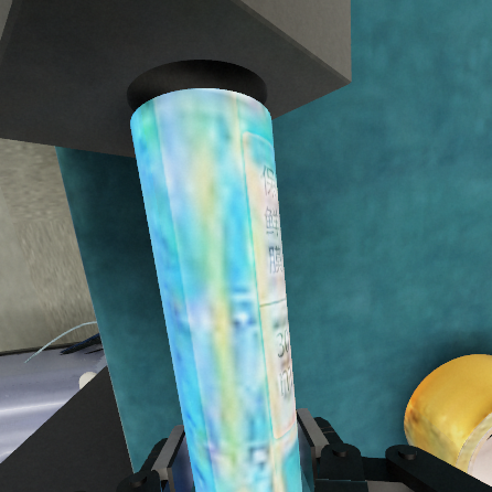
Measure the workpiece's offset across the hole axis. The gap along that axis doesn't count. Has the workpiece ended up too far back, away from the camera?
No
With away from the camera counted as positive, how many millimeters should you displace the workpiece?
5.8 mm
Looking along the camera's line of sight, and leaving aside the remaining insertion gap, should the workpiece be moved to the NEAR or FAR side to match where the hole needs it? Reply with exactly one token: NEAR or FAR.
FAR
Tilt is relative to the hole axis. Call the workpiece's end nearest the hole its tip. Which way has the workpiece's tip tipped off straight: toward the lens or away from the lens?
Away from the lens, by 4°.
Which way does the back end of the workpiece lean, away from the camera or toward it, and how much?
Toward the camera, 4 degrees.
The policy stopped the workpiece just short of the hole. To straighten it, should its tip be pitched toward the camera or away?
Its tip should be pitched toward the camera.
